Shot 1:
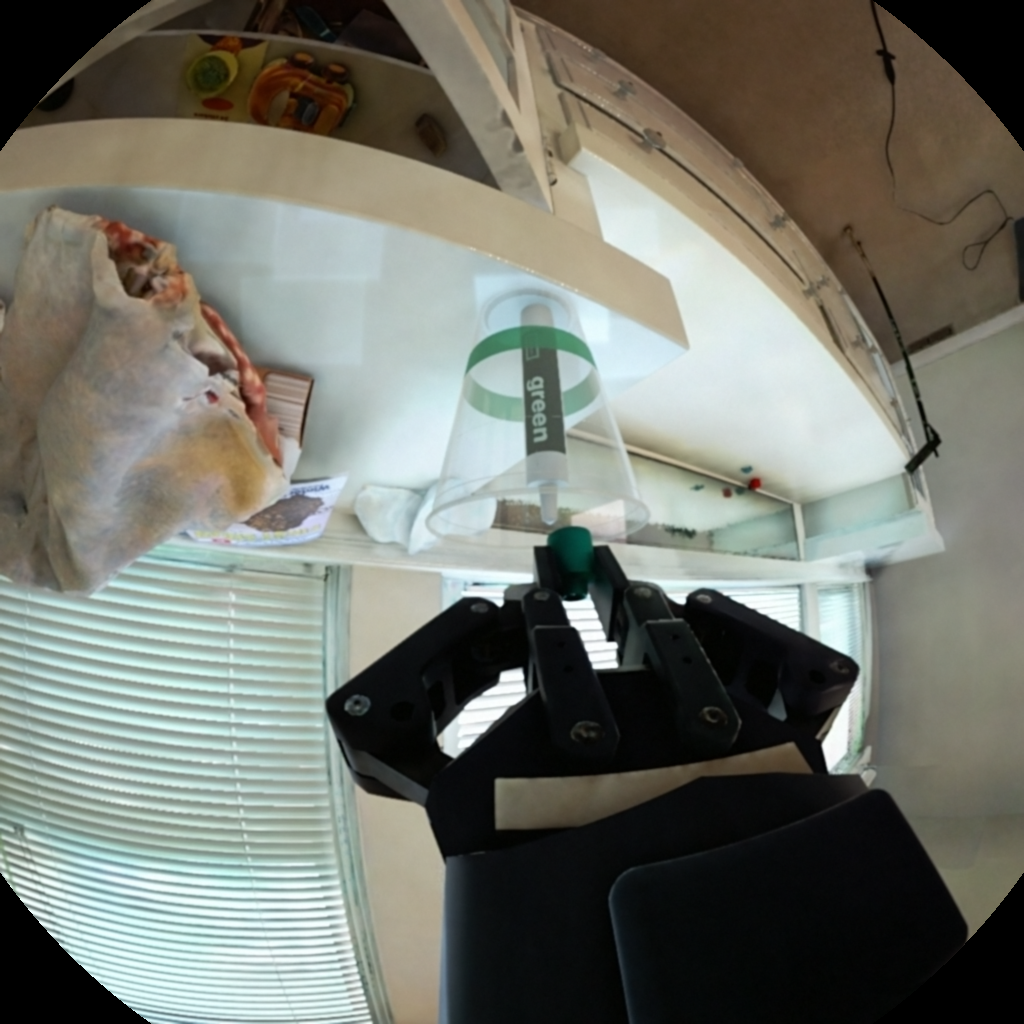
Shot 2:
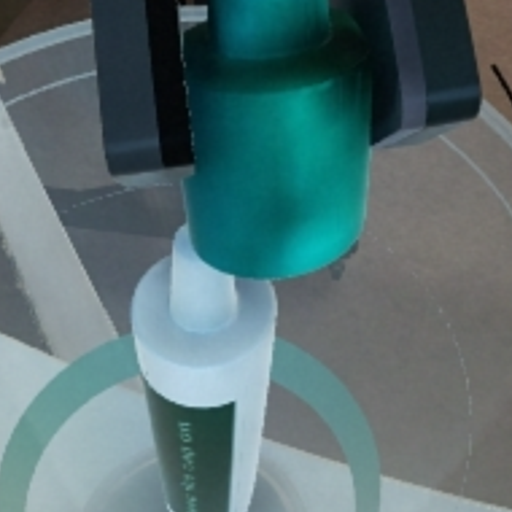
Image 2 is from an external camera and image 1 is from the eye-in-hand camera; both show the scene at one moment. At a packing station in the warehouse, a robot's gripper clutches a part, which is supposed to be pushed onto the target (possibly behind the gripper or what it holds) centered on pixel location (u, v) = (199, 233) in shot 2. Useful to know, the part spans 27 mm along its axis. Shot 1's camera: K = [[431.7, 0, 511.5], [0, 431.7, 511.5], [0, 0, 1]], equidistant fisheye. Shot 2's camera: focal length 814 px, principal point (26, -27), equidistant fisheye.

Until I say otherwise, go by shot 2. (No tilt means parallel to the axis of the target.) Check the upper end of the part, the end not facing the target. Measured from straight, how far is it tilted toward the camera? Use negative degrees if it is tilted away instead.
-17°

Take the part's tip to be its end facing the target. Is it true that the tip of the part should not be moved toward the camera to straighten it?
Yes

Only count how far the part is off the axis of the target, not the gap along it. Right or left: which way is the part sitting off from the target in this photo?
right

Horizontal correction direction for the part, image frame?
left

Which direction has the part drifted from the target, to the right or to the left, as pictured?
It has drifted to the right.

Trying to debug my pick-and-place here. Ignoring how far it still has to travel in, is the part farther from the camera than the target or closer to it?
Closer

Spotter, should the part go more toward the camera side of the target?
No

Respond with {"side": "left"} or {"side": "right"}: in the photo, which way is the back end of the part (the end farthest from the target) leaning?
{"side": "left"}

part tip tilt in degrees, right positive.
2

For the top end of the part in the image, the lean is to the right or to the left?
left
